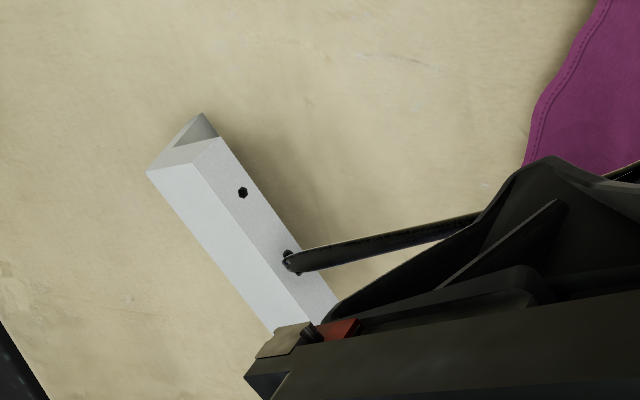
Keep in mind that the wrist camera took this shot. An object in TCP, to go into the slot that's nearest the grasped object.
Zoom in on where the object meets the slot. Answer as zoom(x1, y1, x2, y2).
zoom(250, 190, 360, 300)
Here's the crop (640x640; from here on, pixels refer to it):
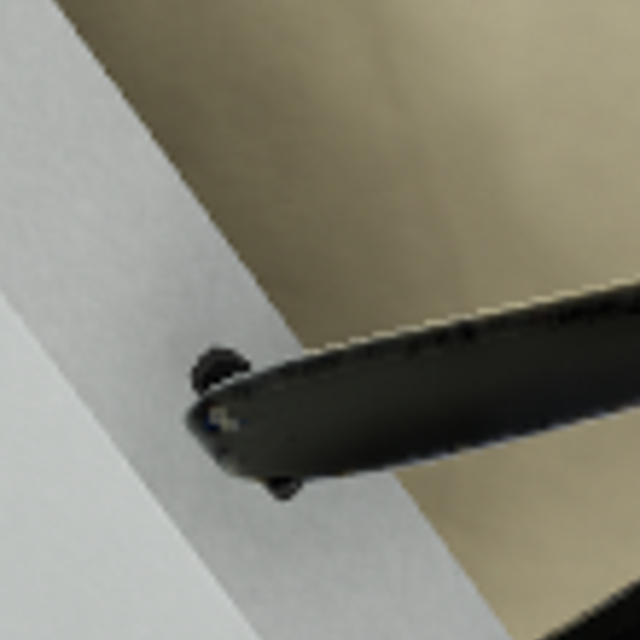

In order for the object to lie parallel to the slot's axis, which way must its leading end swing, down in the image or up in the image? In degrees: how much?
Up, 9 degrees

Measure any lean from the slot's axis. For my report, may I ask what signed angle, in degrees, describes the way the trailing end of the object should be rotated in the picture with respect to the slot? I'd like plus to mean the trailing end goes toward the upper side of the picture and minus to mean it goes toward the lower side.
-9°

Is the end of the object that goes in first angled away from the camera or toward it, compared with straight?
away

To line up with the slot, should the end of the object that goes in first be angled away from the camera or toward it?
toward

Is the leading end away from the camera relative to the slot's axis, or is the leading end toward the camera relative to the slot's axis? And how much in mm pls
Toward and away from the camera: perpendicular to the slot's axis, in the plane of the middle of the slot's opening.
Toward, 7.3 mm

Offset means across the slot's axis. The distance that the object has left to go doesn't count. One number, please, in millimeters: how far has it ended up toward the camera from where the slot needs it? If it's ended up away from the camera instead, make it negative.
+7.3 mm

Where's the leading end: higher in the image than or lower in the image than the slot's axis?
Lower
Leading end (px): (200, 444)
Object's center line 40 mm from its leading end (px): (594, 343)
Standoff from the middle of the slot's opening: 4.3 mm
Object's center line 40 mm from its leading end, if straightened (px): (613, 462)
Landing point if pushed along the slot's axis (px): (162, 443)
